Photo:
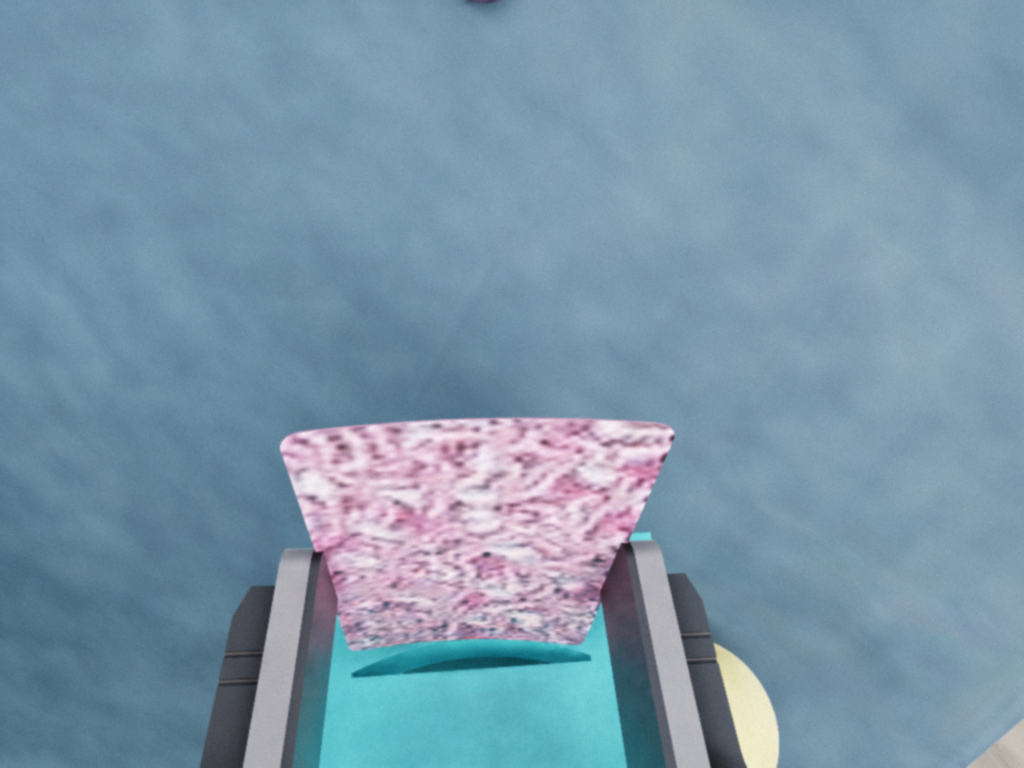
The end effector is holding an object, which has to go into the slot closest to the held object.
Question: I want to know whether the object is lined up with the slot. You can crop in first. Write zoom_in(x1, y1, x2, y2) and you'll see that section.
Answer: zoom_in(280, 318, 730, 768)
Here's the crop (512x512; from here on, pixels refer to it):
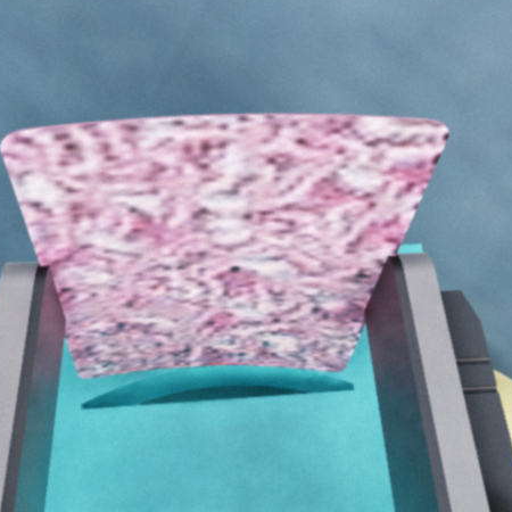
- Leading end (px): [214, 370]
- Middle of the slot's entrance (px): [217, 382]
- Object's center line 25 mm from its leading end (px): [217, 322]
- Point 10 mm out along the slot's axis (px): [213, 366]
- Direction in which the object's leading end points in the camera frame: [-0.08, 0.67, 0.74]
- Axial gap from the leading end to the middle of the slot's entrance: 9.0 mm
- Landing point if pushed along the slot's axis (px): [217, 384]
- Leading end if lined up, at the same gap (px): [214, 368]
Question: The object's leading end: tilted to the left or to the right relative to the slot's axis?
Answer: Left
